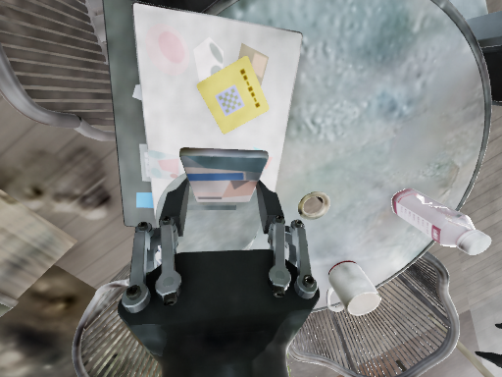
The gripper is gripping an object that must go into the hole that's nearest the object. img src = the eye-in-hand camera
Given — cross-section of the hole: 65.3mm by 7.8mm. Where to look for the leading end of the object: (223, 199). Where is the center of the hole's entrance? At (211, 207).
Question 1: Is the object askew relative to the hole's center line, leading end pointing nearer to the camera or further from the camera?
Further
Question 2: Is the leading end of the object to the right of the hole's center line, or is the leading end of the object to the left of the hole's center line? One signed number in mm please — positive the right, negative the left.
15.0
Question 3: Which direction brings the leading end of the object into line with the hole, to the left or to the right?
Left
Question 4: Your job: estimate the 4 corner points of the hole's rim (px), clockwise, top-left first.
(185, 204), (236, 204), (236, 210), (185, 210)
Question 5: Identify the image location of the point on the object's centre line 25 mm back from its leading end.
(223, 192)
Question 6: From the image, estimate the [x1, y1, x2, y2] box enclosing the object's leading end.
[196, 197, 248, 202]
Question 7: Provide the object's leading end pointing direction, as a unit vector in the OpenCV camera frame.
[-0.15, 0.36, 0.92]
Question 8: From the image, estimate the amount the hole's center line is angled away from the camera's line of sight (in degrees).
26°
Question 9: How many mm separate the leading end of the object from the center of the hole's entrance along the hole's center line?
Can't tell exactly from this far: probably 2 to 29 mm. A closer look would settle it.
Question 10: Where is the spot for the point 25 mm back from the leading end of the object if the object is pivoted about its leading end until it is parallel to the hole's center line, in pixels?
(223, 188)
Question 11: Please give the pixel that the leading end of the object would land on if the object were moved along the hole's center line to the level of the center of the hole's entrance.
(223, 207)
